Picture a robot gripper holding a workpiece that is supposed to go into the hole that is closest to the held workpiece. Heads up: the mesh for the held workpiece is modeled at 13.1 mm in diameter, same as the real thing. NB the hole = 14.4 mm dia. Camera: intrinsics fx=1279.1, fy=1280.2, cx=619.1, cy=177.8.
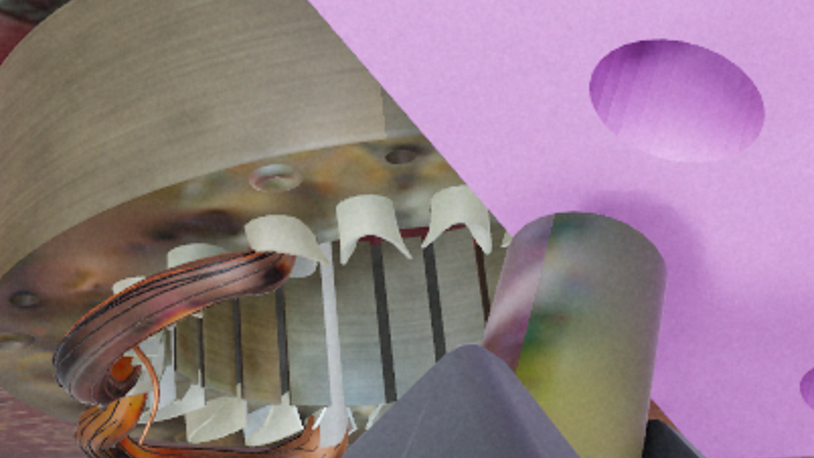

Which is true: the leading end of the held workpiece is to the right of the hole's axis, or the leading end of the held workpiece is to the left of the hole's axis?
left
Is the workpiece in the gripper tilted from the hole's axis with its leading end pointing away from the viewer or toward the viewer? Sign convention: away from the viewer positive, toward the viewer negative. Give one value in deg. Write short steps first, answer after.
Leading end at (587, 267)
10 mm back along its center line: (566, 366)
If it were straight, that would be at (555, 373)
The difference has a component of 9.1 px toward the viewer
At about 6.4 px/mm, that's 9.1 / 6.4 = 1.4 mm
Its back end leans asin(1.4 / 10) = 8° that way, so its leading end points away from the viewer
Final answer: 8
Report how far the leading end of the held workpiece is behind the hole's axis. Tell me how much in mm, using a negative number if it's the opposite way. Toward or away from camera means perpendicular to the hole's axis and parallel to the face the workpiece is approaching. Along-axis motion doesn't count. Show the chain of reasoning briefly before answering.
Leading end at (587, 267), hole at (676, 104)
Gap along the axis ≈ 12.0 mm
Pushed straight in, it lands at (620, 155)
Its miss has a component of 65.0 px away from the viewer
Scale that way ≈ 7.66 px/mm
Offset = 65.0 / 7.66 = 8.5 mm
Final answer: 8.5
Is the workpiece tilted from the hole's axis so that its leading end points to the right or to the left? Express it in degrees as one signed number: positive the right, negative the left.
-4
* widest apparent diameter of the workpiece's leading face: 163 px
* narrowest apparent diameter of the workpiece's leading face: 108 px
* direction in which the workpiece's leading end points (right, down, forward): [0.14, -0.69, 0.71]
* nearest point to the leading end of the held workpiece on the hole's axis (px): (644, 219)
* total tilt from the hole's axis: 9°
